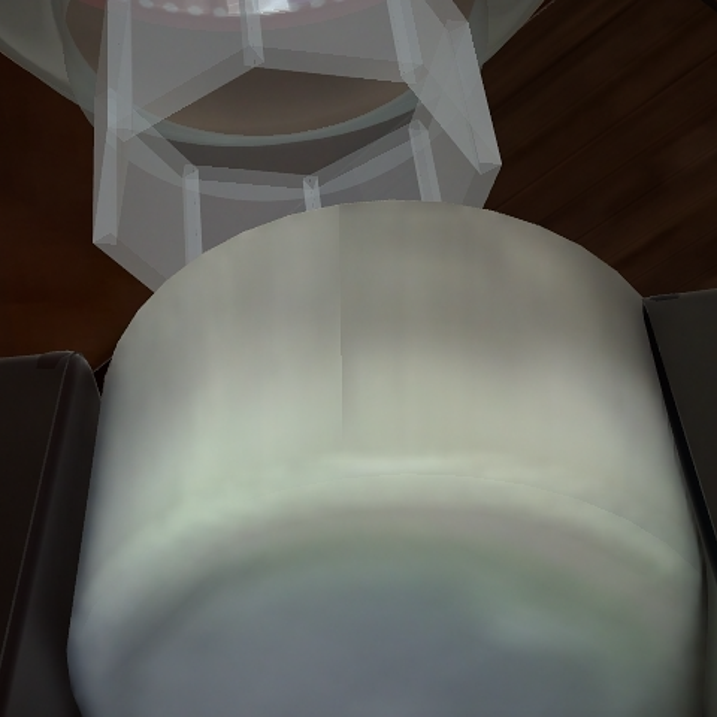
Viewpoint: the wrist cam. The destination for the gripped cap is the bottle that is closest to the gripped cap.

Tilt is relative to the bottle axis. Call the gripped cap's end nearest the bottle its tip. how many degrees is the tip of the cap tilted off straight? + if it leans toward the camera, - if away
-11°
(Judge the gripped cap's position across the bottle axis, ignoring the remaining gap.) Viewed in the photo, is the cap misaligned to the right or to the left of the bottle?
Right
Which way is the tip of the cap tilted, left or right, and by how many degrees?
Right, 4 degrees
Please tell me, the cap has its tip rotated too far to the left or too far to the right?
Too far to the right.
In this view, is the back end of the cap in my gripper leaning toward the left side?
Yes
